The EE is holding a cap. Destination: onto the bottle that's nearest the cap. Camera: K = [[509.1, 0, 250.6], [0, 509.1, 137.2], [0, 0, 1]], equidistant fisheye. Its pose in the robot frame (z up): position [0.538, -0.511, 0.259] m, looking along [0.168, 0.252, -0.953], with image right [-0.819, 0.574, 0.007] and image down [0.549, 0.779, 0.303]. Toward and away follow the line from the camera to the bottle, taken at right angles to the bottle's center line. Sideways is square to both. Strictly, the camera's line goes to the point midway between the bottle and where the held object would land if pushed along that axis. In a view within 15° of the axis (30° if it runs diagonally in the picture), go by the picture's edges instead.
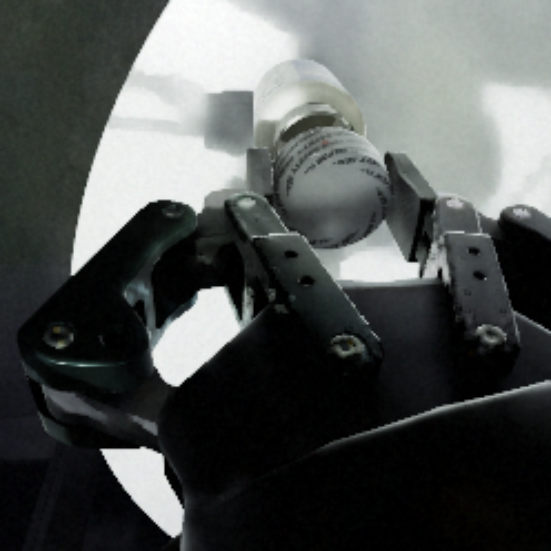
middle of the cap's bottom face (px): [325, 173]
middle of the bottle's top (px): [317, 153]
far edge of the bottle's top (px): [332, 191]
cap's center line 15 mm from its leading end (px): [331, 199]
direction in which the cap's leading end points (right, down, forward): [-0.01, -0.49, 0.87]
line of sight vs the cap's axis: 34°
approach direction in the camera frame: [-0.01, -0.30, 0.95]
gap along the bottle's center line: 15.0 mm
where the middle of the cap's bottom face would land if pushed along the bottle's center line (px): [319, 158]
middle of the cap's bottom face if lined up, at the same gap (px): [323, 168]
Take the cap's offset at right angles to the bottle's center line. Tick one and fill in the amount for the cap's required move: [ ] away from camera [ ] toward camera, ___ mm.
Toward camera, 2.1 mm
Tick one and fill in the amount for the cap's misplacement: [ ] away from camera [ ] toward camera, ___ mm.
Away from camera, 2.1 mm
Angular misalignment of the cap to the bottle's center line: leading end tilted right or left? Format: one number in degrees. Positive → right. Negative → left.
+4
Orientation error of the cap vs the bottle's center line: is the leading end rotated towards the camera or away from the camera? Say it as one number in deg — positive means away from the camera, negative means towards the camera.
-11
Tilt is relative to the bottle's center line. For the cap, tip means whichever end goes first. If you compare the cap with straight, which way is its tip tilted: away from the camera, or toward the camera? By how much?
Toward the camera, 11 degrees
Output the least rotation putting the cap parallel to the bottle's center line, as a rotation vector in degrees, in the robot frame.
[10, -6, 0]
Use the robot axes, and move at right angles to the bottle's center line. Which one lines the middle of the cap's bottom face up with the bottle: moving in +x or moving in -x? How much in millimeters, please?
-x, 0.5 mm
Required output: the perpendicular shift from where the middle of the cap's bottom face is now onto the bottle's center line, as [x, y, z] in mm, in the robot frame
[-0.5, -2.0, 0.0]
